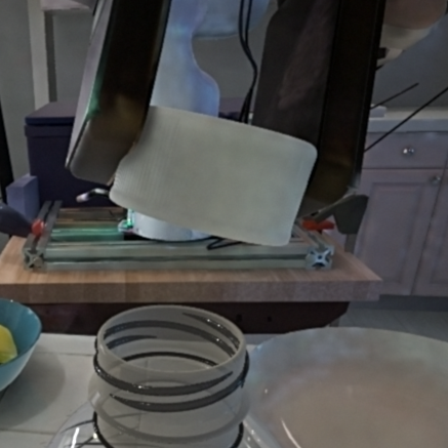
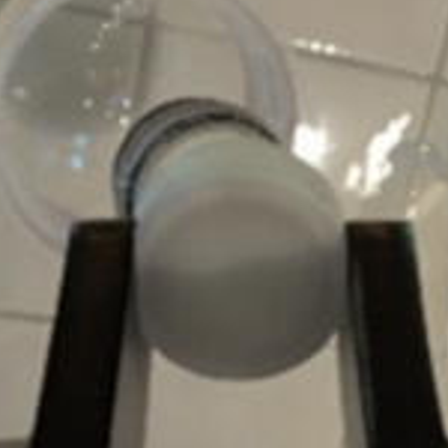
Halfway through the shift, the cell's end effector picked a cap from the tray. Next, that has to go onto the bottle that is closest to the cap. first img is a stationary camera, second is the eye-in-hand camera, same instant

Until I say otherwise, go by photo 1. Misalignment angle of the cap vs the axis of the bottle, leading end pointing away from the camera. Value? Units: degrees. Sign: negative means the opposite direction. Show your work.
If it were straight, the cap would be seen about 75° from end-on
It's seen about 84° from end-on
Its tail end leans 84 - 75 = 9° farther from the camera, so its leading end points closer to the camera
=> -9
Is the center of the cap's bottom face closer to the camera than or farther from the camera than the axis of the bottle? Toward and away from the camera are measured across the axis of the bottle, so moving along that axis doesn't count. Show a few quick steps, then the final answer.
Photo 1: leading end at x=196, y=219, bottle at x=170, y=334
Photo 2: leading end at x=238, y=239, bottle at x=220, y=208
Let g be the gap along the axis, d the offset away from photo 1's camera, and s the offset to the right in photo 1
s ≈ 3.0 mm
In photo 1 it looks 16.8 mm out along the axis: 0.88 g + 0.47 d - 0.01 s = 16.8
In photo 2 it looks -0.9 mm across the axis (right is positive): -0.8 d - 0.61 s = -0.9
Solving: g = 19.7 mm, d = -1.2 mm
=> closer
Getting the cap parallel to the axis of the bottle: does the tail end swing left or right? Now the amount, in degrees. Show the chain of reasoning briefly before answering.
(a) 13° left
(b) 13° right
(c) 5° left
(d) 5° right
Leading end at x=196, y=219
10 mm back along its center line: x=217, y=147
If it were straight, that would be at x=200, y=146
The difference has a component of 17.2 px right
At about 7.54 px/mm, that's 17.2 / 7.54 = 2.3 mm
Its tail end leans asin(2.3 / 10) = 13° that way, so its leading end points left
=> a
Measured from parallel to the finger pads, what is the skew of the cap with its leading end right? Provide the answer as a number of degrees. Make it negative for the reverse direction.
1
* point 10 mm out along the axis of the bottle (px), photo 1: x=173, y=277
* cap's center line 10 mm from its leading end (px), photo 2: x=238, y=275
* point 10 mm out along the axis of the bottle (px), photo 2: x=238, y=229
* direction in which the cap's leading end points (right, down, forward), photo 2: [0.00, -0.39, 0.92]
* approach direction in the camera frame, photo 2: [-0.26, -0.30, 0.92]
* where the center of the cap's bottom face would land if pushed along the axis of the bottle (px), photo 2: x=202, y=198
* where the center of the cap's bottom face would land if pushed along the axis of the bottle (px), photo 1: x=188, y=339
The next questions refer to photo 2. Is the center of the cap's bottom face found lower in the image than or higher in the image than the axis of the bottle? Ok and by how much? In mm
1.8 mm higher
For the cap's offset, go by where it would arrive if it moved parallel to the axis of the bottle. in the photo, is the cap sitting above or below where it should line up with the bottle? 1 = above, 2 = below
1
